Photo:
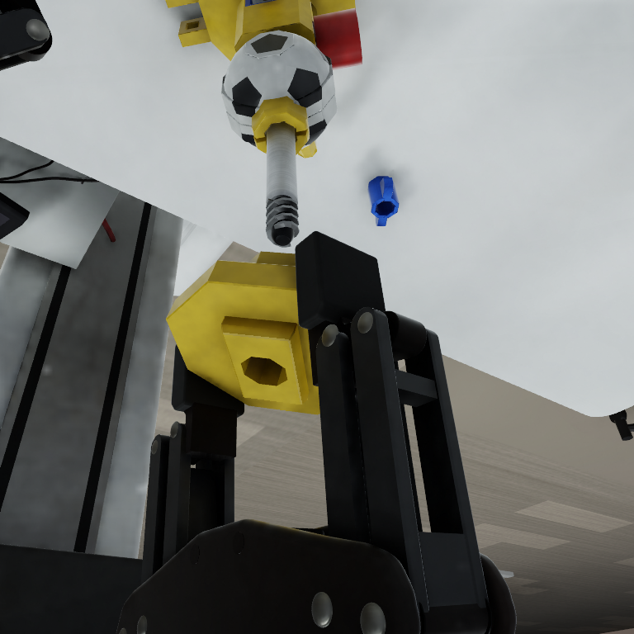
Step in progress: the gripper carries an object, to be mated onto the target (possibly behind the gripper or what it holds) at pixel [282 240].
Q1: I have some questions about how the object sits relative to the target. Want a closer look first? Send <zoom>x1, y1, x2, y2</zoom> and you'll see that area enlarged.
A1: <zoom>180, 120, 470, 410</zoom>
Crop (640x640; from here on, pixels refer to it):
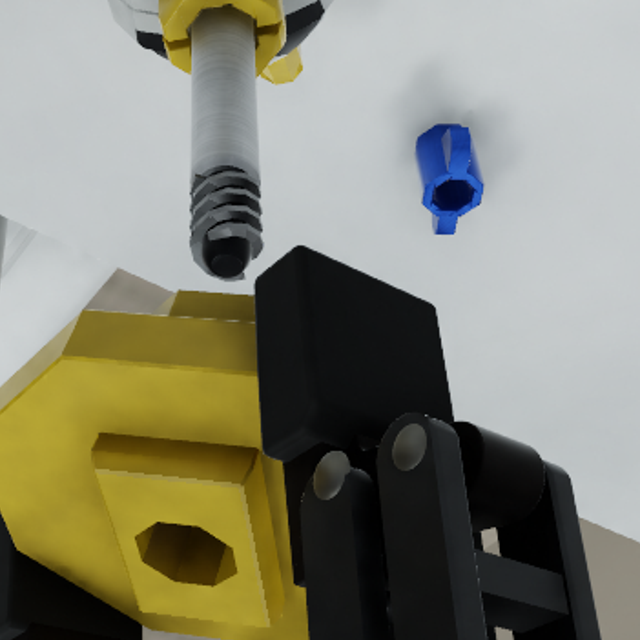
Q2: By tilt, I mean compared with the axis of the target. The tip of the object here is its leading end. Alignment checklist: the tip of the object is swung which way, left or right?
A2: right
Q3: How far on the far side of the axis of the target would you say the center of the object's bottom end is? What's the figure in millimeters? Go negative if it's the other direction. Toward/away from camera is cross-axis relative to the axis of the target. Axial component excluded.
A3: -6.0
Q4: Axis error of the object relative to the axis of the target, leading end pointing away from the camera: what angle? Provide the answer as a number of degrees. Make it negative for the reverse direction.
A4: 4
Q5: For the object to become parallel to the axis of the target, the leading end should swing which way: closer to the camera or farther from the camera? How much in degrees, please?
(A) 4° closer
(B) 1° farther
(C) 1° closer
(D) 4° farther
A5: A
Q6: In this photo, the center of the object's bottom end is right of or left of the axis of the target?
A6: right
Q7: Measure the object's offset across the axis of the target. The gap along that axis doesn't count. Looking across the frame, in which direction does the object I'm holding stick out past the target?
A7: To the right.
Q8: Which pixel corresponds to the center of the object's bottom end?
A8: [244, 379]
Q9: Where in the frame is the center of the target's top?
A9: [226, 265]
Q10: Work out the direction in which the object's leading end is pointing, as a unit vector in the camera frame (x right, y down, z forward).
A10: [0.20, -0.74, 0.64]
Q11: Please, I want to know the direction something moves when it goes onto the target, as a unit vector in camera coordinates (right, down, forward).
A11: [-0.05, -0.80, 0.60]
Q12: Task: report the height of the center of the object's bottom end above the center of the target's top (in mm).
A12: 25.2 mm
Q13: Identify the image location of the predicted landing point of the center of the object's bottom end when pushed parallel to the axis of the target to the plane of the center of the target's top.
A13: [239, 233]
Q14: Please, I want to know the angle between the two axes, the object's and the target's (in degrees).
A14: 15°
